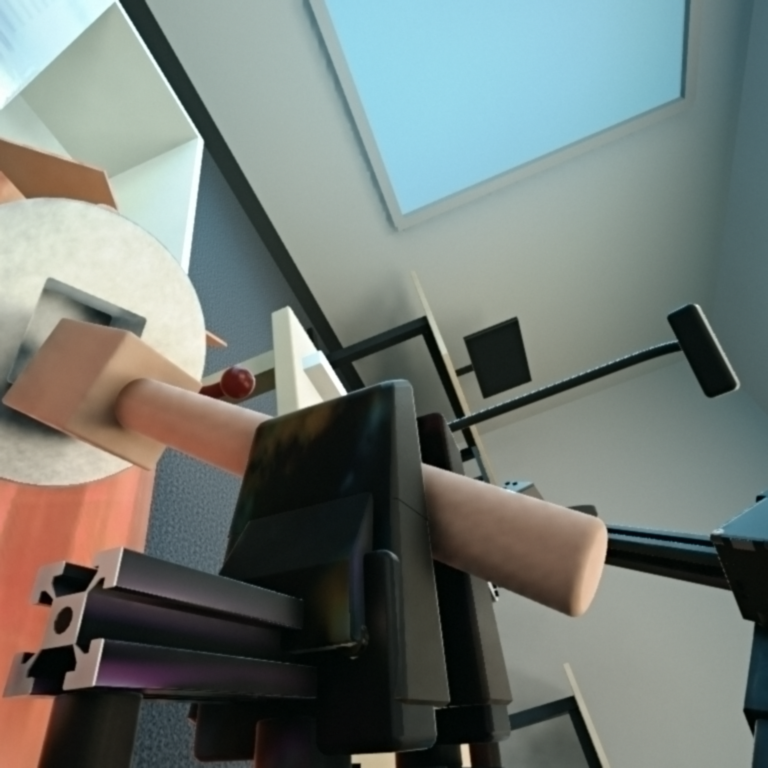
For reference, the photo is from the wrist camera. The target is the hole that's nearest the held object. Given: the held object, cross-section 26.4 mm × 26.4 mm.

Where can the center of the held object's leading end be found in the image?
[74, 382]

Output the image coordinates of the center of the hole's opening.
[83, 347]

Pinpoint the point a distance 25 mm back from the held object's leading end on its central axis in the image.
[123, 398]

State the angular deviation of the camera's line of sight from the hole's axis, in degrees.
23 degrees

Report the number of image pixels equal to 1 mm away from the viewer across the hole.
3.7

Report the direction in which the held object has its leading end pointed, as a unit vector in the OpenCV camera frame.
[-0.81, -0.17, 0.56]

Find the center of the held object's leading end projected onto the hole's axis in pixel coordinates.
[88, 348]

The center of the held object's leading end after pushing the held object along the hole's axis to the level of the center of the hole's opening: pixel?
[69, 380]

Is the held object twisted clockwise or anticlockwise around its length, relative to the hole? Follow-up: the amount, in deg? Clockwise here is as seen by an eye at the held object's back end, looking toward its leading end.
Clockwise, 13 degrees

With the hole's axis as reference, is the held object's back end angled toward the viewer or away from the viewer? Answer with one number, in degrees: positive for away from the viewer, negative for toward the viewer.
4

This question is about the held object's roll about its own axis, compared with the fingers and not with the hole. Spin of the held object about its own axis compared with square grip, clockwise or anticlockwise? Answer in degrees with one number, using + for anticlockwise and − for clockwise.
-2

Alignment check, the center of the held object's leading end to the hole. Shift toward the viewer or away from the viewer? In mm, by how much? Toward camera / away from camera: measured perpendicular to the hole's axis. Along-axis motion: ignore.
Away, 1.4 mm

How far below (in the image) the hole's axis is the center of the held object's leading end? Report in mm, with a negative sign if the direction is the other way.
10.1

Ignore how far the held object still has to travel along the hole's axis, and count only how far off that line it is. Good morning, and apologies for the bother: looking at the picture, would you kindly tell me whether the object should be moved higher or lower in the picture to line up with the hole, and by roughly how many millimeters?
Higher, by 10.1 mm

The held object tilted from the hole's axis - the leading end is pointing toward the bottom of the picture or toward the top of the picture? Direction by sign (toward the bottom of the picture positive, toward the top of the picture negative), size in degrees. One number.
-2

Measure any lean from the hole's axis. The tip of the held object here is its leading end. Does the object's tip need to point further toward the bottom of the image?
Yes
